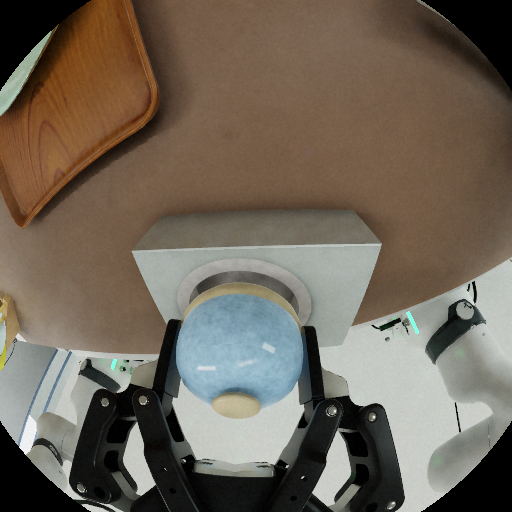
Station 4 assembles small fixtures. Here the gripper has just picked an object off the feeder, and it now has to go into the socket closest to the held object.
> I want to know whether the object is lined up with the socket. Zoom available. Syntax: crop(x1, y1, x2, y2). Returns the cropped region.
crop(100, 200, 330, 430)
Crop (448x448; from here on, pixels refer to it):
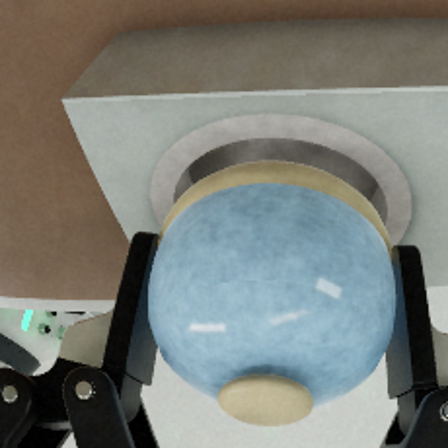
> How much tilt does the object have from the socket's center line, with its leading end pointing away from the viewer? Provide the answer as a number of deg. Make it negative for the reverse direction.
15
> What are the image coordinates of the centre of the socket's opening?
[279, 220]
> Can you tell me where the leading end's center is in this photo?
[275, 254]
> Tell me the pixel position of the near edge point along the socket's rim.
[286, 138]
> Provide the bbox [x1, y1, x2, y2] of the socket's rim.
[173, 137, 386, 276]
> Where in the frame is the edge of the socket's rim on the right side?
[384, 227]
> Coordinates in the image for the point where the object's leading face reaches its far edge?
[269, 322]
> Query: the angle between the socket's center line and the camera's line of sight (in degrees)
51 degrees
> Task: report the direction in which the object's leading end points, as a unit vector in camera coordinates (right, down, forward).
[-0.01, -0.34, 0.94]
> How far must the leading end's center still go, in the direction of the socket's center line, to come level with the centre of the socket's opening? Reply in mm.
12.5 mm
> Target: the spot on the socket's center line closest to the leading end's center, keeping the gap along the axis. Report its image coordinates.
[276, 253]
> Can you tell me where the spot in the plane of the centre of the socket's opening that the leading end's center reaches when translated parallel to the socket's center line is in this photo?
[278, 221]
